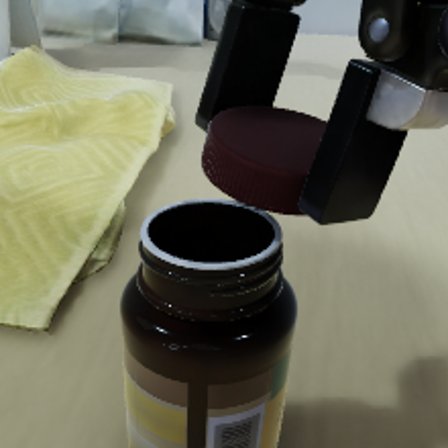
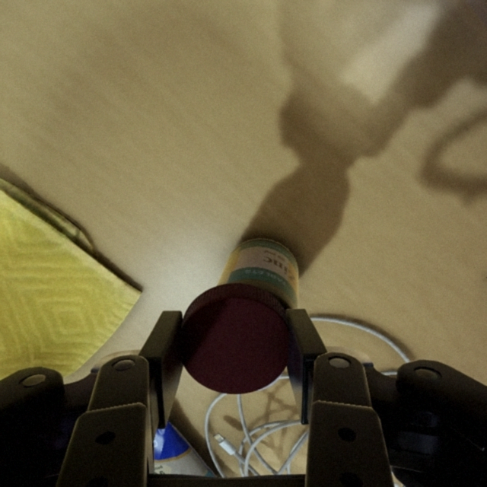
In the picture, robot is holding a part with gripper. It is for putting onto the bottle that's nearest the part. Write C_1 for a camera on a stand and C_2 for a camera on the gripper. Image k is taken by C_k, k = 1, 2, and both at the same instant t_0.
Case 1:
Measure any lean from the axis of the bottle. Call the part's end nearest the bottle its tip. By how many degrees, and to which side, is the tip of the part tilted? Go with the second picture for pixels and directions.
8° to the left
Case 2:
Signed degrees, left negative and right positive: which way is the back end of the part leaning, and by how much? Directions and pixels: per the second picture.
+8°
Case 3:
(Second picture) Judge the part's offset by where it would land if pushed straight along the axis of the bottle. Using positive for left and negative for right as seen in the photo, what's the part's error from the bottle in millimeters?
+5.8 mm
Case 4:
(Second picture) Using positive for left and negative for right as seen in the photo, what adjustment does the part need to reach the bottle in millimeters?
-5.8 mm
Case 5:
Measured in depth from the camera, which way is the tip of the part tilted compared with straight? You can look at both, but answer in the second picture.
Away from the camera
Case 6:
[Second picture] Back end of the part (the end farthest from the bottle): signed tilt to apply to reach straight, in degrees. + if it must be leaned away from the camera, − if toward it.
6°
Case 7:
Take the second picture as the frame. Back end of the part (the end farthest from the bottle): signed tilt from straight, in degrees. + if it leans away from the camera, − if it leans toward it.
-6°
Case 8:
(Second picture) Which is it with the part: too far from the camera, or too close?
Too close to the camera, 21.1 mm.
